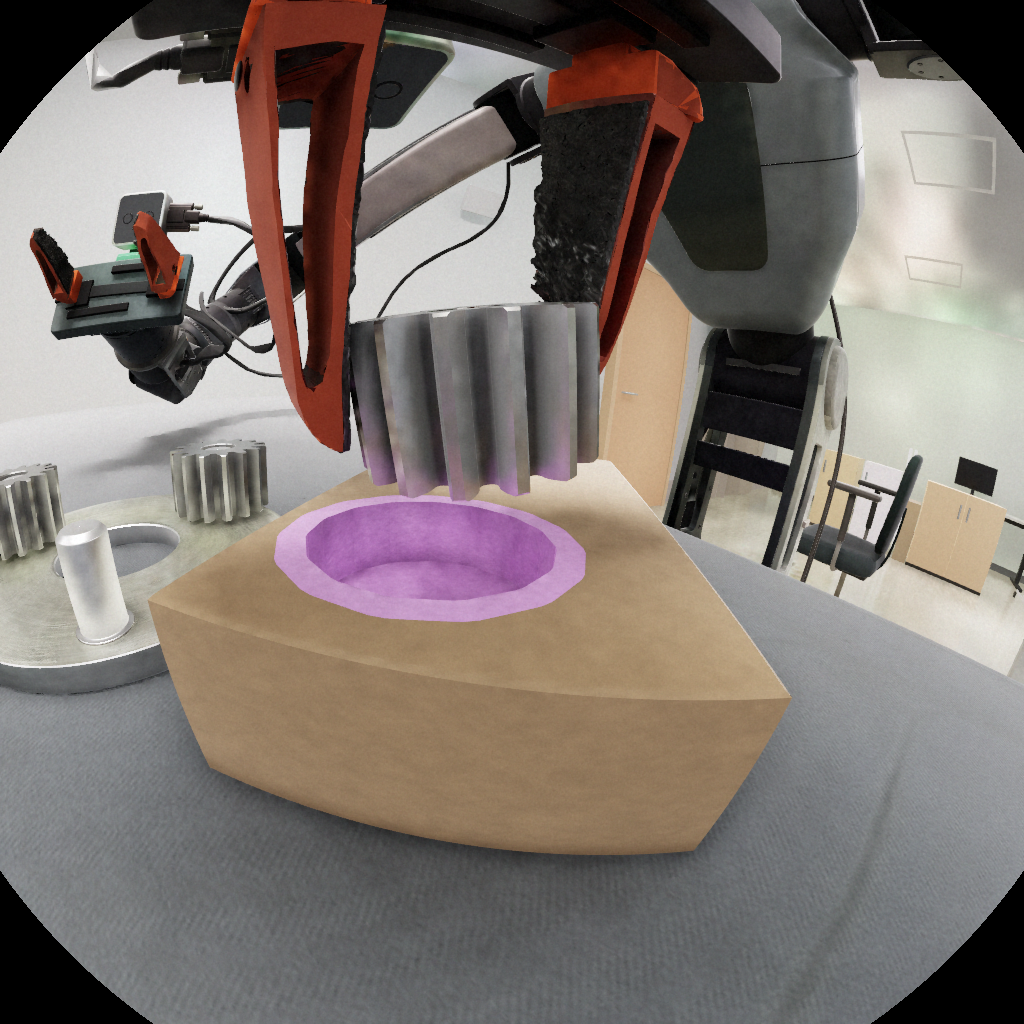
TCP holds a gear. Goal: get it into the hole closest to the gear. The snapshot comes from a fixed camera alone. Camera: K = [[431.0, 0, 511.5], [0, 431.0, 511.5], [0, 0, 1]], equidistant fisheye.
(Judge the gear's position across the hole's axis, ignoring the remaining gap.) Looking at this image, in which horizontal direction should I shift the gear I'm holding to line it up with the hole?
To the left.
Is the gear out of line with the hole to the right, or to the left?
right
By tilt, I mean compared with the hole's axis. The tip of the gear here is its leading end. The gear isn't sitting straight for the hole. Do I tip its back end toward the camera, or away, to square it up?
Away
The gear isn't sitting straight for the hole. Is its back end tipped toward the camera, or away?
Toward
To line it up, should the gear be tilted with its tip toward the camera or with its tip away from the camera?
Tilt it 10.4° with its tip toward the camera.
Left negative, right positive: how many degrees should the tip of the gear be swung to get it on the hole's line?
-10.2°
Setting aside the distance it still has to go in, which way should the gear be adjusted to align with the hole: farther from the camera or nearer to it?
Nearer
